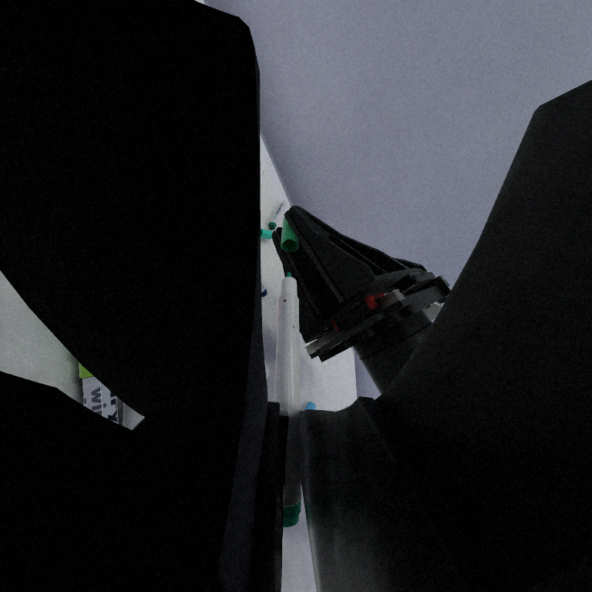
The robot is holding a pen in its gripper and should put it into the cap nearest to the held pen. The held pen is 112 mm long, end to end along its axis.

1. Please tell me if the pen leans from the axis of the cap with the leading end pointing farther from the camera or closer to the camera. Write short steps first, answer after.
If it were straight, the pen would be seen about 45° from end-on
It's seen about 54° from end-on
Its back end leans 54 - 45 = 9° farther from the camera, so its leading end points closer to the camera
Answer: closer

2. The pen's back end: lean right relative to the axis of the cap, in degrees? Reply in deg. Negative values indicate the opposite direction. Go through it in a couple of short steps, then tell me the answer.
Leading end at [289, 272]
50 mm back along its center line: [288, 353]
If it were straight, that would be at [287, 347]
The difference has a component of 1.2 px right
At about 2.06 px/mm, that's 1.2 / 2.06 = 0.6 mm
Its back end leans asin(0.6 / 50) = 1° that way, so its leading end points left
Answer: +1

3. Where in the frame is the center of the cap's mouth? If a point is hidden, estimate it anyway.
[289, 245]

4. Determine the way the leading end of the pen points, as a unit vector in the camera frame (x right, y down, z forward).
[0.00, -0.87, 0.49]

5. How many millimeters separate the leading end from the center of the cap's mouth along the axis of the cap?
25.7 mm

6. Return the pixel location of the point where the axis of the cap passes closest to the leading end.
[289, 272]

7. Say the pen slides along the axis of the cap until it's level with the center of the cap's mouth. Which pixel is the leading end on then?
[289, 245]

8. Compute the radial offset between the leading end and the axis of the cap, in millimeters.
0.2 mm

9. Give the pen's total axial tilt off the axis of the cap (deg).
10°
